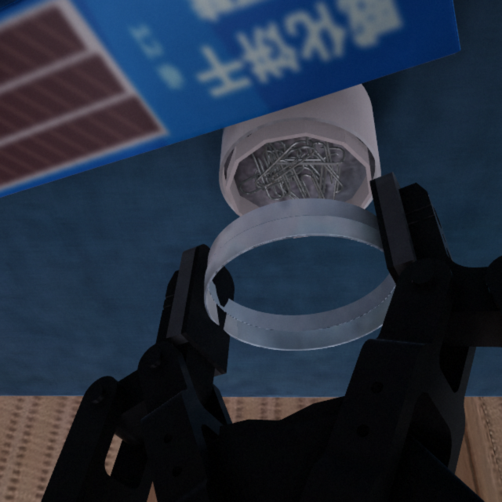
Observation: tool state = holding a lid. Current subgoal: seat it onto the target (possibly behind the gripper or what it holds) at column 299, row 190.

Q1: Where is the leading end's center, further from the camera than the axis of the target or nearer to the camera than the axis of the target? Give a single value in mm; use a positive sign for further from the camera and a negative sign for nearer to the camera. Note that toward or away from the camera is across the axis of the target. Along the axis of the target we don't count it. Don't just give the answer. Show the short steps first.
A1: Leading end at x=301, y=264, target at x=299, y=190
Gap along the axis ≈ 34.1 mm
Pushed straight on, it lands at x=299, y=184
Its miss has a component of 6.0 px nearer to the camera
Scale that way ≈ 2.07 px/mm
Offset = 6.0 / 2.07 = 2.9 mm
So: -2.9
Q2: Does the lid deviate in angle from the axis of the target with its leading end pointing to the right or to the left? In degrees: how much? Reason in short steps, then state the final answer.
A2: Leading end at x=301, y=264
10 mm back along its center line: x=304, y=290
If it were straight, that would be at x=302, y=291
The difference has a component of 2.2 px to the right
At about 3.42 px/mm, that's 2.2 / 3.42 = 0.6 mm
Its back end leans asin(0.6 / 10) = 3° that way, so its leading end points to the left
So: 3° left
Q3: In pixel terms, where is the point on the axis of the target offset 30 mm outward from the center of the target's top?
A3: x=301, y=259
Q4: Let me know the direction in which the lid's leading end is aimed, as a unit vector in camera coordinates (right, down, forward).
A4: [-0.03, -0.77, 0.63]
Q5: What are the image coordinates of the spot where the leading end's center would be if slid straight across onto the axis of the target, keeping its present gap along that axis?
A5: x=301, y=269
